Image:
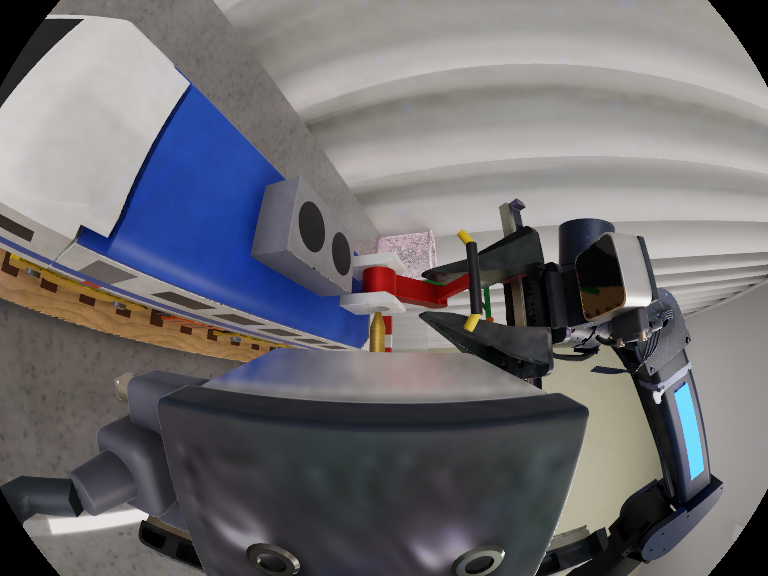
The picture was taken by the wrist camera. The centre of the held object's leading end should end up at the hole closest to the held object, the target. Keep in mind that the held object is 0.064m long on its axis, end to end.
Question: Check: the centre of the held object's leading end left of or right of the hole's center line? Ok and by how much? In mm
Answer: 0 mm

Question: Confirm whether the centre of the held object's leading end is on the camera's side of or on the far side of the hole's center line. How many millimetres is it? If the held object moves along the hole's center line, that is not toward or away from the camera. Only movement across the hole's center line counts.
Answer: Hard to tell from this view: somewhere between 1 mm to the camera's side and 9 mm to the far side. I'd look again from closer, or from another side.

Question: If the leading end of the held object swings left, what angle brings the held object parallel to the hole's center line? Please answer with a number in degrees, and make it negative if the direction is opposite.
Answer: -0.6
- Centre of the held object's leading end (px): [378, 312]
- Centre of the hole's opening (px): [378, 308]
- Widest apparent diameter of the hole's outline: 19 px
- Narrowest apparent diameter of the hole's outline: 4 px
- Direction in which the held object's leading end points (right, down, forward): [0.03, -0.96, 0.27]
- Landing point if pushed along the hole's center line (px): [378, 310]
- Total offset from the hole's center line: 4 mm
